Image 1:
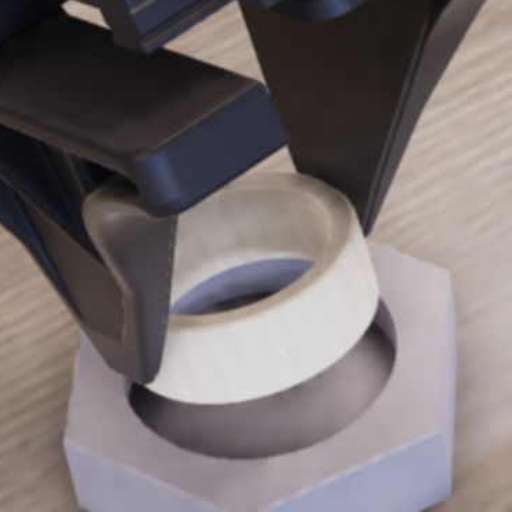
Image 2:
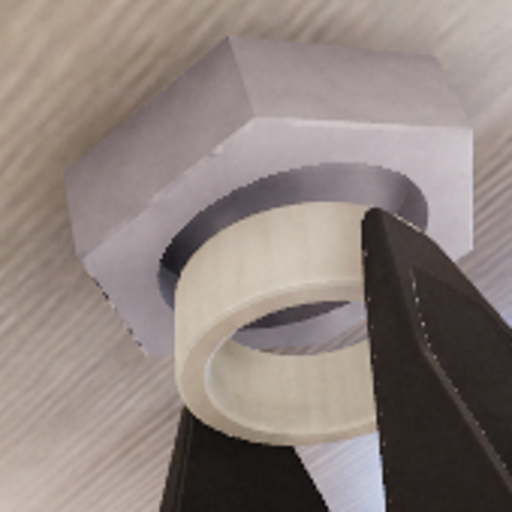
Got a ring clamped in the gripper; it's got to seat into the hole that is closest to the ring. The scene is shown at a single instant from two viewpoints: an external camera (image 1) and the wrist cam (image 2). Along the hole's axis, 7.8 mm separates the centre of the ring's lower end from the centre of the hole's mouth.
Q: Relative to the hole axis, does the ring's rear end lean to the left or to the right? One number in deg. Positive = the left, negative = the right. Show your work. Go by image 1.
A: Leading end at (252, 320)
10 mm back along its center line: (235, 271)
If it were straight, that would be at (244, 277)
The difference has a component of 7.1 px to the left
At about 6.27 px/mm, that's 7.1 / 6.27 = 1.1 mm
Its rear end leans asin(1.1 / 10) = 6° that way, so its leading end points to the right
=> 6
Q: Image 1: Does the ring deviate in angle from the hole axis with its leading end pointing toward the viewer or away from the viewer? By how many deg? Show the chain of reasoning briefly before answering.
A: If it were straight, the ring would be seen about 44° from end-on
It's seen about 55° from end-on
Its rear end leans 55 - 44 = 11° away from the viewer, so its leading end points toward the viewer
=> 11° toward
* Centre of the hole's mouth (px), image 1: (258, 353)
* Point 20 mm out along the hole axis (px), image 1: (242, 268)
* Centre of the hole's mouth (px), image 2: (297, 254)
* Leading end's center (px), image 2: (310, 294)
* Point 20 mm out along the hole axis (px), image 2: (333, 362)
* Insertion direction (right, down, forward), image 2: [-0.29, -0.77, 0.56]
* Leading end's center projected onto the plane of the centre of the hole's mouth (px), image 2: (297, 254)
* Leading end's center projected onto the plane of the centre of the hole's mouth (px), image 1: (258, 353)
